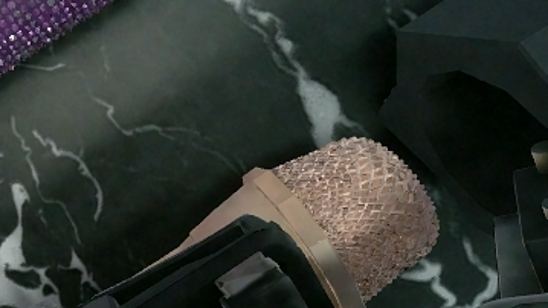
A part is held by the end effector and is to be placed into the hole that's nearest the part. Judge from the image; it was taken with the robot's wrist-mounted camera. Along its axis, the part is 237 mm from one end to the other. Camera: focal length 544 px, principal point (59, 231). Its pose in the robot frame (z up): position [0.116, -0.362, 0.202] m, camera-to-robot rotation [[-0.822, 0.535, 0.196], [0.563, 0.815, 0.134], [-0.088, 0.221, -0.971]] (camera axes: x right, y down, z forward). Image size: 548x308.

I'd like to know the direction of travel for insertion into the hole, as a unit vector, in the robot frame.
[-1.00, 0.00, 0.00]
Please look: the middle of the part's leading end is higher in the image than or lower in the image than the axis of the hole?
Higher
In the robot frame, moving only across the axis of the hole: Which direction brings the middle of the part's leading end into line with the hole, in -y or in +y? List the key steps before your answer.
Move down in the image ≈ 5.7 mm, along [0.00, 0.92, 0.38]
Move away from the camera ≈ -9.2 mm, along [0.00, 0.38, -0.92]
y: 5.7 × 0.92 + -9.2 × 0.38 = 1.7 mm
Final answer: +y
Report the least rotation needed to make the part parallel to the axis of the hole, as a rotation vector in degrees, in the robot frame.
[0, 0, 0]
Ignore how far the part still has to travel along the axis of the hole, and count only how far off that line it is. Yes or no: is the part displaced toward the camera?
No
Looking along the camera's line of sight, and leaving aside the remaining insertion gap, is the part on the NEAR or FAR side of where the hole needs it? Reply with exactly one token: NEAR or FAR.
FAR
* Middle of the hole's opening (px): (491, 156)
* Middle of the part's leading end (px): (402, 182)
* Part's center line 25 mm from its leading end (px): (322, 230)
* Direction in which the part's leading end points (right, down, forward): [0.82, -0.54, -0.19]
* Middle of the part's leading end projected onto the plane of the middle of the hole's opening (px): (462, 148)
